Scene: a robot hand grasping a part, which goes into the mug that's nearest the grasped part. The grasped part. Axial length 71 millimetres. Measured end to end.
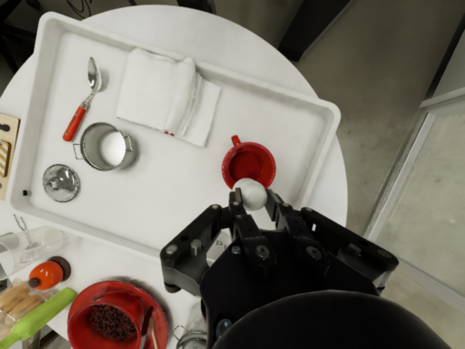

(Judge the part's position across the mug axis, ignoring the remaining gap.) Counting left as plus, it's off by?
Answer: 4.9 mm
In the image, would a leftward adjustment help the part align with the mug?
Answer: No
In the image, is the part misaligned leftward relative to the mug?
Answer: Yes
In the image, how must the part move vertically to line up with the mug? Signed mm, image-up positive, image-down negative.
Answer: +36.0 mm
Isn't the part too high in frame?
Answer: No
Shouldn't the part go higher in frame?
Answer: Yes
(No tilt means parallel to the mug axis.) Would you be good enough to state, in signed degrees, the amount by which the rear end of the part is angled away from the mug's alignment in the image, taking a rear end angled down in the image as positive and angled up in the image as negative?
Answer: -7°
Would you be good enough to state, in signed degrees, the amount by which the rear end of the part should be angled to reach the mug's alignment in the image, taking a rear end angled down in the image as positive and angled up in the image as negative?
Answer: +7°
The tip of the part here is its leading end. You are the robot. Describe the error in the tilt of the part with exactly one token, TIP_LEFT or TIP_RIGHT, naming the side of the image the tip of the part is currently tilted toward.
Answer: TIP_LEFT
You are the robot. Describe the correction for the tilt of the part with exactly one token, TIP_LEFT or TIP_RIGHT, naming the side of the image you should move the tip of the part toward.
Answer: TIP_RIGHT
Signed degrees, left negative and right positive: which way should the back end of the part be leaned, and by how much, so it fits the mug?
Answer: -5°
